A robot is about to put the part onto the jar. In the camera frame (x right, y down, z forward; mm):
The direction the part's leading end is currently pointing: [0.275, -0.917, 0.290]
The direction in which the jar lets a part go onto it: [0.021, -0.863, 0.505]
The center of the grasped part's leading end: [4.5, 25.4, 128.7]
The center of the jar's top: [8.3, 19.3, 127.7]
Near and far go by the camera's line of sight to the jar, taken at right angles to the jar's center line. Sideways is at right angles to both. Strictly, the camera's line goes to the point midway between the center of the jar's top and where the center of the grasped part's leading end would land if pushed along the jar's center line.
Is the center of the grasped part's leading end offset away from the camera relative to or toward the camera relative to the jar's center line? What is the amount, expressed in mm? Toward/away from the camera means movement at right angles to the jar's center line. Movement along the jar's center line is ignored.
away, 4 mm
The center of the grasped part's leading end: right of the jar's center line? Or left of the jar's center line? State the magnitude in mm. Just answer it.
left, 4 mm
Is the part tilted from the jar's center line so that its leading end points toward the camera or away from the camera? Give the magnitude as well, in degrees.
toward, 12°
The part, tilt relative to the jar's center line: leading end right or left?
right
